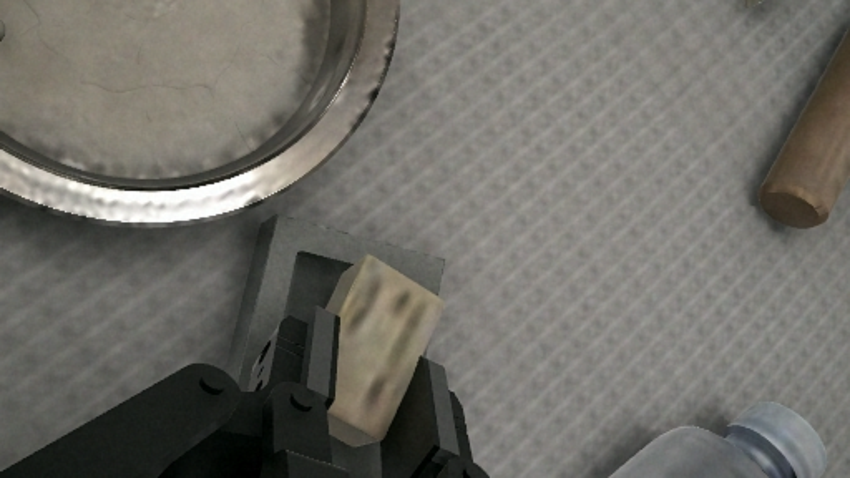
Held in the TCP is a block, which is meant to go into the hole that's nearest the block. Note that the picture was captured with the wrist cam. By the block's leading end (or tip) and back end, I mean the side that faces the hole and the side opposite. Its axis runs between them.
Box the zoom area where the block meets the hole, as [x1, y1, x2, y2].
[190, 118, 550, 478]
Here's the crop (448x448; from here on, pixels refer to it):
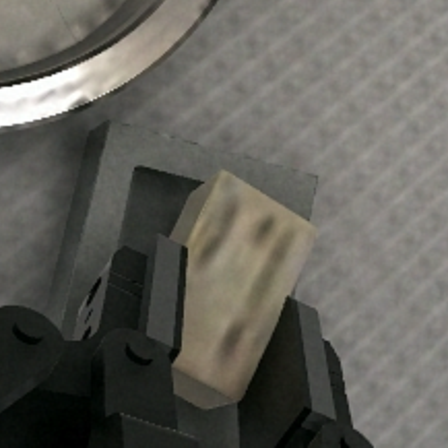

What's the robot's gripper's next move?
Tilt the block's back end 13° toward the bottom of the picture and 4° toward the viewer, pivoting on its leading end. Roll it 17° anticlockwise, as seen from its back end. Move the block 6.0 mm toward the top of the picture and 4.2 mm toward the viewer. Then guide it straight in.

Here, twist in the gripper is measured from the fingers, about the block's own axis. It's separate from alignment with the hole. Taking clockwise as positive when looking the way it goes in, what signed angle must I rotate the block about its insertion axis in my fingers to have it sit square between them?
-5°

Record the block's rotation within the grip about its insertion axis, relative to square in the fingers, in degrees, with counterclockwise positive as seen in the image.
-5°

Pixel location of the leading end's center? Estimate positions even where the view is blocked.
[201, 299]

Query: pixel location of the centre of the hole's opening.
[169, 269]

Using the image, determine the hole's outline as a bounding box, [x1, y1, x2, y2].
[90, 163, 242, 374]

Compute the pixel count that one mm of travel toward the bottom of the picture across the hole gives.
4.4

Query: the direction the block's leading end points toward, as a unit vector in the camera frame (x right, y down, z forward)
[-0.45, 0.31, 0.84]

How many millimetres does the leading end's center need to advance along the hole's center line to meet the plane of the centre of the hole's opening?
12.5 mm

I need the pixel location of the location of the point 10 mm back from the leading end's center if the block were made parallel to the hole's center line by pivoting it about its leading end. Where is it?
[215, 301]

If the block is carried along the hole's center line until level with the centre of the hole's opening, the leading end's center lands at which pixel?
[185, 297]
